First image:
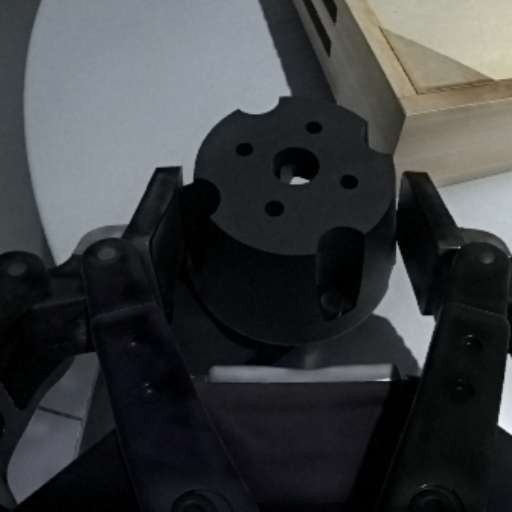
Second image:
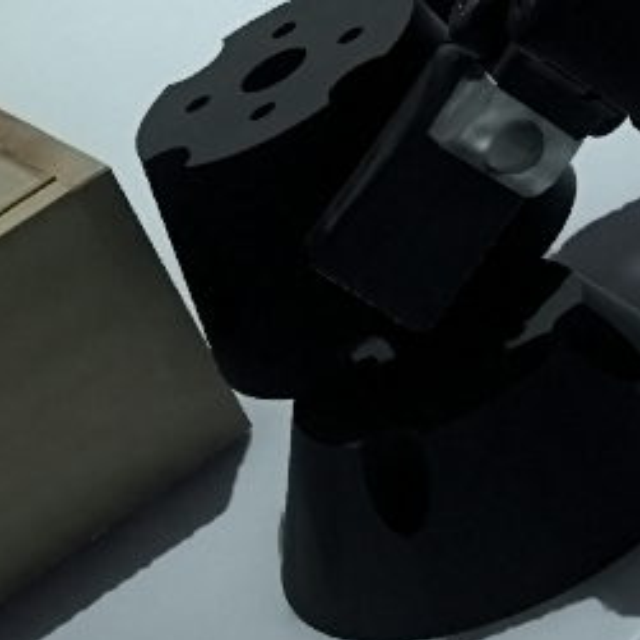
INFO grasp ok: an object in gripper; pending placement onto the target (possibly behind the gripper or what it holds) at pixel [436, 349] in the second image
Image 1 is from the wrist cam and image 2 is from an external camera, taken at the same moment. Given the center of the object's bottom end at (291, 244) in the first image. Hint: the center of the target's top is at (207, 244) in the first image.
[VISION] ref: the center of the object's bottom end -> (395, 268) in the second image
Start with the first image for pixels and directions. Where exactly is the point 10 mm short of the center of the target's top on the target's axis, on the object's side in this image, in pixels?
(202, 229)
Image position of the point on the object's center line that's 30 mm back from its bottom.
(294, 184)
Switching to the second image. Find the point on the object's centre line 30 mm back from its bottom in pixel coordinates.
(298, 110)
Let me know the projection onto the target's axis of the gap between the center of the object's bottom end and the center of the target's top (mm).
3.0 mm
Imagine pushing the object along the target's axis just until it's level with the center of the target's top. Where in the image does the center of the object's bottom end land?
(404, 284)
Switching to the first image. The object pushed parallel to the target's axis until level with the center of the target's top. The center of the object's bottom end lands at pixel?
(291, 248)
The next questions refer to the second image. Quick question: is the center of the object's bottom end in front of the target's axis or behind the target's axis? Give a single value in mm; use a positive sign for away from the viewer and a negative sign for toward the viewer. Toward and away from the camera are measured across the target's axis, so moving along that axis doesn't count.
25.8
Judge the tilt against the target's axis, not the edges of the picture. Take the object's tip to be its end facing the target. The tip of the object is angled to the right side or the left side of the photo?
It is angled to the right side.
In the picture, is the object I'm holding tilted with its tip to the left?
No
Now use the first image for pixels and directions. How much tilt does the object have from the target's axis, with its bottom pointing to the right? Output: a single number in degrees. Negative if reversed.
-1
